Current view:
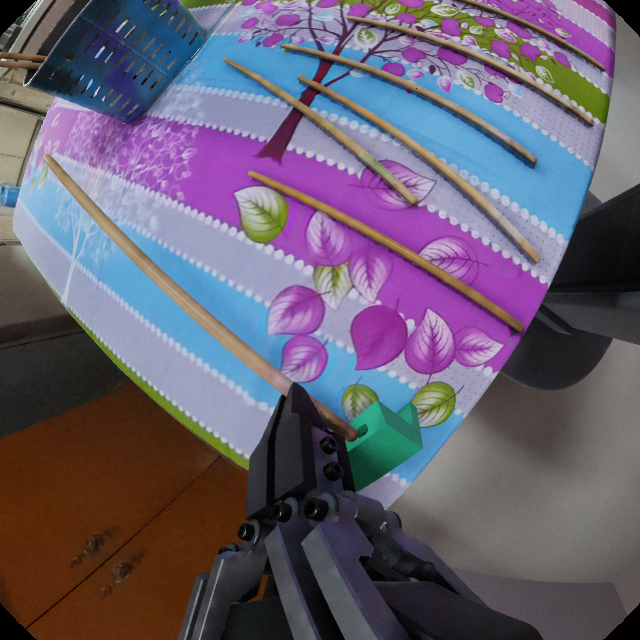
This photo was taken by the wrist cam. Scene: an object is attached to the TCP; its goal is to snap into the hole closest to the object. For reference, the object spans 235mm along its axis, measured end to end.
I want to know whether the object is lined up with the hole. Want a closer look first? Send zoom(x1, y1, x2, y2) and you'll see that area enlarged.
zoom(310, 390, 420, 500)
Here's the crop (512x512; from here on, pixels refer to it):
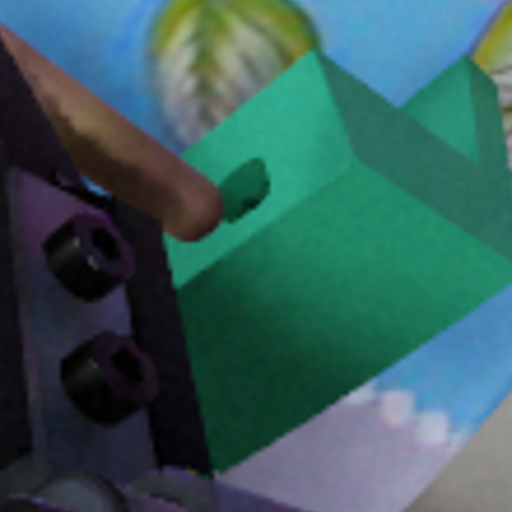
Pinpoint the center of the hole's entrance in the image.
[243, 189]
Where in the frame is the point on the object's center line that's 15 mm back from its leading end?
[102, 144]
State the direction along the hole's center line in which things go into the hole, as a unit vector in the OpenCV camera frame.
[0.73, 0.60, 0.33]
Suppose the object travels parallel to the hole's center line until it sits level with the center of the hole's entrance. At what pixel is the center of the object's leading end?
[291, 269]
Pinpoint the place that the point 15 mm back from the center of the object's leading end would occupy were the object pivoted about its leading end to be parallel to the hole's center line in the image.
[107, 161]
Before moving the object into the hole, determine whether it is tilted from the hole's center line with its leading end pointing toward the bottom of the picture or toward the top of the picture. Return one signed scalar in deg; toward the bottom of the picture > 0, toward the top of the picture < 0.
4.1
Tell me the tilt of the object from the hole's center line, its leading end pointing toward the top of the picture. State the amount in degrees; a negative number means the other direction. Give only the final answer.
-4.1
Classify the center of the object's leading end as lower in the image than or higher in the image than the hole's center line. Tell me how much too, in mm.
Lower, 4.9 mm
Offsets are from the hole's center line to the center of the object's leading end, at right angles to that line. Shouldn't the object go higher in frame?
Yes
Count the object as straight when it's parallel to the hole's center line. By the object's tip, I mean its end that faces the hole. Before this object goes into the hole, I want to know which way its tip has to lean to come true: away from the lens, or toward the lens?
Away from the lens
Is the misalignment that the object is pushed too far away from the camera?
No
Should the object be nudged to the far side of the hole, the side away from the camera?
Yes
